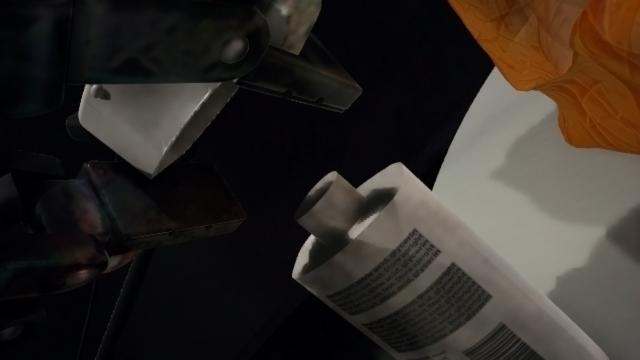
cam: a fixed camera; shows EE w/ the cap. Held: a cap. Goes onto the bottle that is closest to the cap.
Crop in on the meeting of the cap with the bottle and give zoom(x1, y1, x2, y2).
zoom(140, 0, 420, 280)
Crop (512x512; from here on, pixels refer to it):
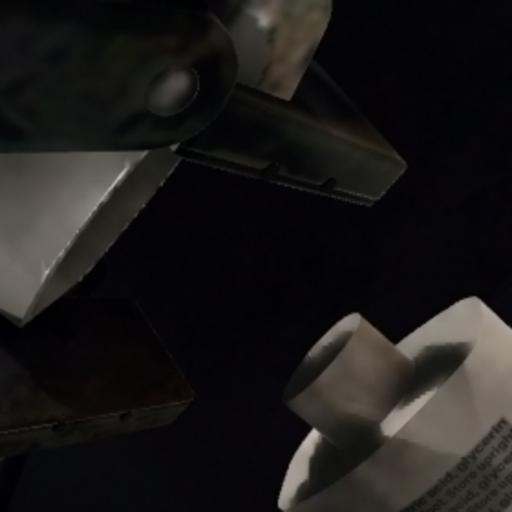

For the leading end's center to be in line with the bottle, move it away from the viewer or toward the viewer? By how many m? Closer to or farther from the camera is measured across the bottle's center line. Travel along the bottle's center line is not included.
away, 0.0096 m

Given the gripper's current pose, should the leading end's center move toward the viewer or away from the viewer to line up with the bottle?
away

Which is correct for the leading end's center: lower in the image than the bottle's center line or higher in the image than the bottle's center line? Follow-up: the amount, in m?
lower, 0.0006 m

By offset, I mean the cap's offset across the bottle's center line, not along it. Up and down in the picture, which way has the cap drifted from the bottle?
Down

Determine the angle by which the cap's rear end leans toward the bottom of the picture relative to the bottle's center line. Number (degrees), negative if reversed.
0
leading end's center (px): [131, 201]
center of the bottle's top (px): [319, 356]
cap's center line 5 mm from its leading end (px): [100, 175]
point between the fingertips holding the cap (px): [247, 257]
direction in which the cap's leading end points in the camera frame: [0.74, 0.65, 0.19]
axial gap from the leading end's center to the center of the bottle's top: 0.0349 m
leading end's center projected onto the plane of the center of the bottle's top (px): [327, 369]
